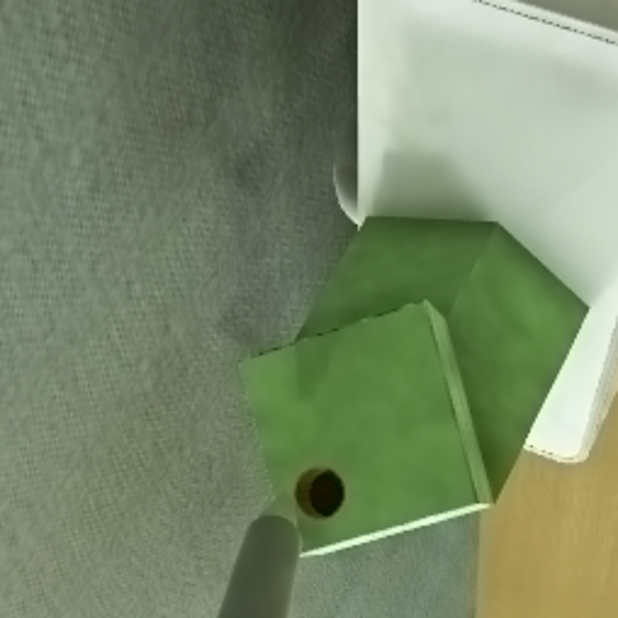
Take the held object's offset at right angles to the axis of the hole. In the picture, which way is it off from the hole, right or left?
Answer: left
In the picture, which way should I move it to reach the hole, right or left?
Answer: right
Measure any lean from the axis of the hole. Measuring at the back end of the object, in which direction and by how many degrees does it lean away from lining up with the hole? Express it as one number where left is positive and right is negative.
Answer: -8°
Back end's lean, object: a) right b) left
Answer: a
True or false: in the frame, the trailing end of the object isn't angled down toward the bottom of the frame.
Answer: False
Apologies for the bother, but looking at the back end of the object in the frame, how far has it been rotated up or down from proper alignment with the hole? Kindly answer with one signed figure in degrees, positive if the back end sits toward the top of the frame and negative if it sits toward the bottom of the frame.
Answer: -26°
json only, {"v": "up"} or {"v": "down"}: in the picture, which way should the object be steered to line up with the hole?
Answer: {"v": "up"}
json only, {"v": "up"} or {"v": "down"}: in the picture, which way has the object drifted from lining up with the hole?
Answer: {"v": "down"}
